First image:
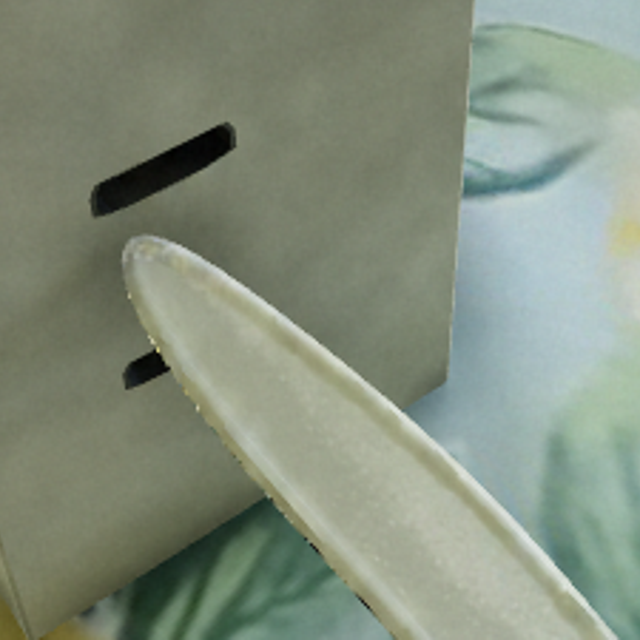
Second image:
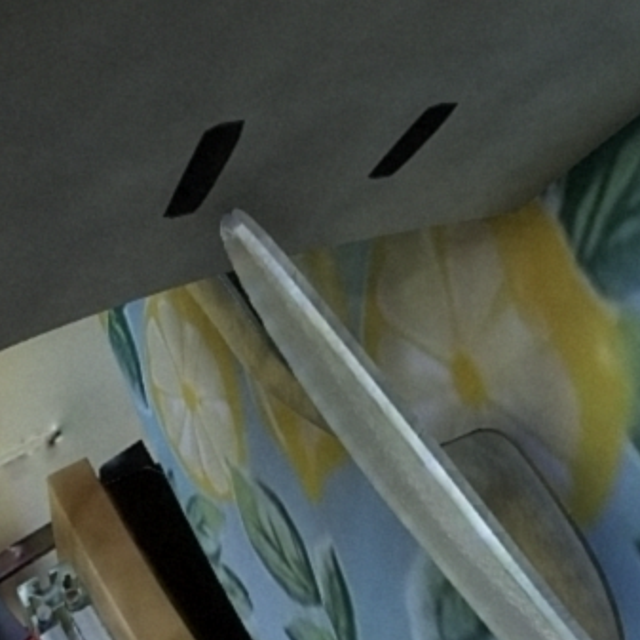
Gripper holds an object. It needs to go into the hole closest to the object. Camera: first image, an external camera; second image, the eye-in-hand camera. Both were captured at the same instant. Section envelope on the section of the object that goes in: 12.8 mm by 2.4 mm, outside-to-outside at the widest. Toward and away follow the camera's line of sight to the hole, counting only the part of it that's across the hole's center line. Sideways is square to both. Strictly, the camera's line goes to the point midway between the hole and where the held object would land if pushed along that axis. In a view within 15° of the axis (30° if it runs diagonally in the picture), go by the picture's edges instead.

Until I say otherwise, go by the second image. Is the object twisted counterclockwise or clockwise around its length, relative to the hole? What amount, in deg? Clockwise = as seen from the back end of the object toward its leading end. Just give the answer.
Counterclockwise, 8°

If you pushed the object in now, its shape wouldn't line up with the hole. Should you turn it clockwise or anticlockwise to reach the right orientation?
Turn it clockwise.

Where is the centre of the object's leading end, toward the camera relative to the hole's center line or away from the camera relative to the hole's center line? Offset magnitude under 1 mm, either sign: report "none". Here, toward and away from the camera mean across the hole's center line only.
Away

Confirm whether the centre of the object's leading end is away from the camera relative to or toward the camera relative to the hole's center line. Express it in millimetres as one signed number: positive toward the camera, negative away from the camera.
-7.1

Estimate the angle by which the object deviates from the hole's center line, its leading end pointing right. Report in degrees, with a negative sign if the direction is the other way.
-14
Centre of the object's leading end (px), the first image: (130, 241)
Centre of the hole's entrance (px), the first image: (164, 170)
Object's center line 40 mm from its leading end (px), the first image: (416, 549)
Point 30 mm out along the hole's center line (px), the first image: (342, 378)
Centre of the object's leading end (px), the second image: (224, 216)
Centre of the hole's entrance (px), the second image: (203, 171)
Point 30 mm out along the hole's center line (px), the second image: (294, 429)
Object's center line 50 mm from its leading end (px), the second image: (489, 563)
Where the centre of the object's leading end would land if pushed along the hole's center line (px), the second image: (218, 197)
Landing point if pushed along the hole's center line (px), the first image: (116, 224)

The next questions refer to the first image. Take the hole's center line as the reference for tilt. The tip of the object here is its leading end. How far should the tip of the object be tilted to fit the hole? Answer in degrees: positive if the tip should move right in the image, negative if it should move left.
+4°

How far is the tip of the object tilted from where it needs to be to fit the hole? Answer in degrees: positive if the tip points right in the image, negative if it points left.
-4°

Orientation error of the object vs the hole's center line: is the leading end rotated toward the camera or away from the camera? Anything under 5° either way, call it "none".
Toward
